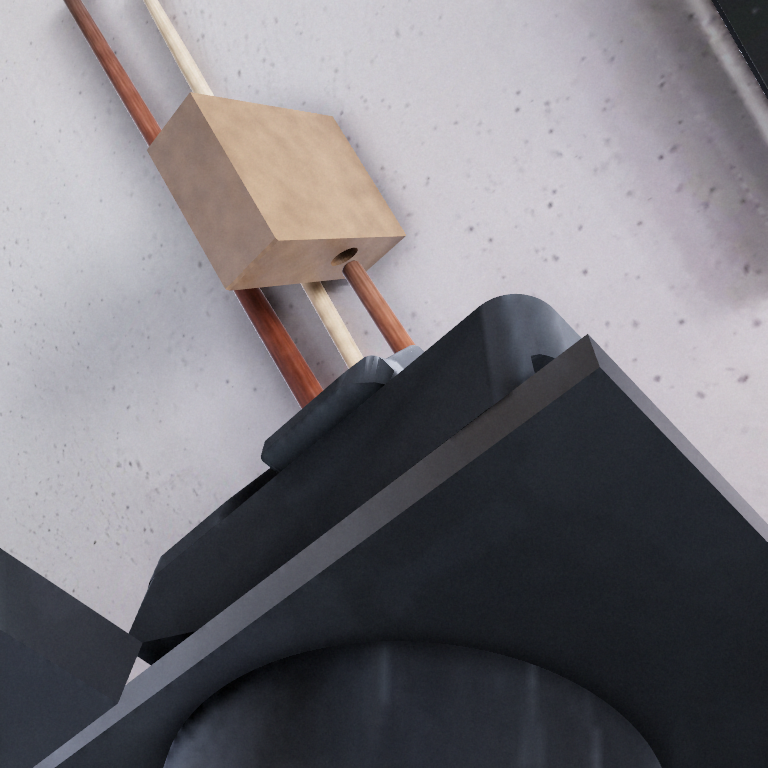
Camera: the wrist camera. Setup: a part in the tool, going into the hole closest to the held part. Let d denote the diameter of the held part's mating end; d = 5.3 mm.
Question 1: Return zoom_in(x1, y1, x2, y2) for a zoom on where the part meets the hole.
zoom_in(310, 210, 450, 350)
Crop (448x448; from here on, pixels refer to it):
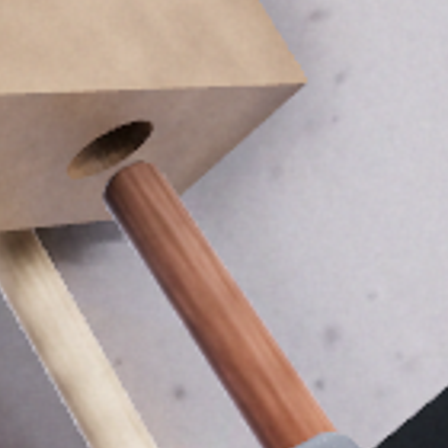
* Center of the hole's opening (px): x=109, y=149
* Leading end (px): x=125, y=176
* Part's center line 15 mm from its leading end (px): x=231, y=337
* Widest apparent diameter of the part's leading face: 65 px
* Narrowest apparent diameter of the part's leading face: 26 px
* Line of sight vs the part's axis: 67°
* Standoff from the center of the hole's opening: 2.5 mm
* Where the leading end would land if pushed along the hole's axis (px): x=109, y=149
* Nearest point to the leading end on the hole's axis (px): x=126, y=177

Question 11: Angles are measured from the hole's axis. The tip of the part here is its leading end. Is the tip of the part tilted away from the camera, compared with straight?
Yes

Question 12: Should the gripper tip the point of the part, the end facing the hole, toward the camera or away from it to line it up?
Toward the camera

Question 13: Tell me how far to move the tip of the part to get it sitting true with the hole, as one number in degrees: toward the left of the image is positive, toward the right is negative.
-2°

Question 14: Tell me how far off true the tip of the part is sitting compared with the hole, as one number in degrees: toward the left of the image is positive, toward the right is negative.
2°
